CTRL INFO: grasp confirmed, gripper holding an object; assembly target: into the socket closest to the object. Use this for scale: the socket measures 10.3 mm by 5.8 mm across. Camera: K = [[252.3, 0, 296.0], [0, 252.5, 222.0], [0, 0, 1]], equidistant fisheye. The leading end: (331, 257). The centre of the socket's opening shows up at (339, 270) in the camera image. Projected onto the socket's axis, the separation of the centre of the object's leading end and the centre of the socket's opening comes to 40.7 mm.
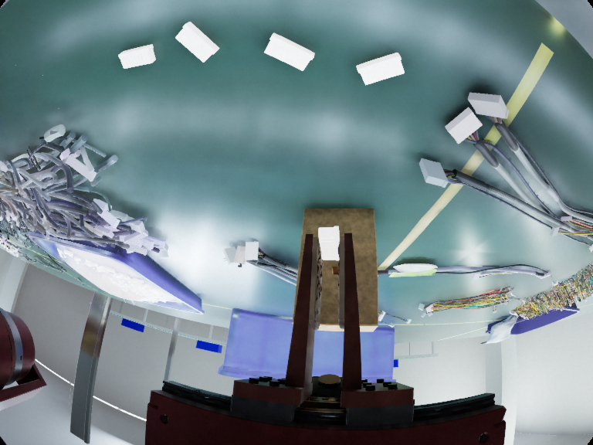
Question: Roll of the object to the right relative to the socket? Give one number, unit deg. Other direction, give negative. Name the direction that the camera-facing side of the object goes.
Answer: 2
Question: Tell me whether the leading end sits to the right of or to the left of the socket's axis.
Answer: left
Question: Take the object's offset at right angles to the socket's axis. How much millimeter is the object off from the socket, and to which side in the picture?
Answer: 4.7 mm to the left
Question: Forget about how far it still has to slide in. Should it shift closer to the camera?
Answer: No
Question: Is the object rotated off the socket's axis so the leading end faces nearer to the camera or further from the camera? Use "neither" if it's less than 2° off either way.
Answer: nearer
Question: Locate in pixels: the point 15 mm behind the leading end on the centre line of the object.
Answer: (329, 238)
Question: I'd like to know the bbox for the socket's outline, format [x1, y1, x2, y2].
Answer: [332, 266, 347, 274]
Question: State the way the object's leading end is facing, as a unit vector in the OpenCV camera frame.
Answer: [0.16, 0.70, 0.70]
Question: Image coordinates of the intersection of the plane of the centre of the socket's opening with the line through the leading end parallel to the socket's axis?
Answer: (333, 282)
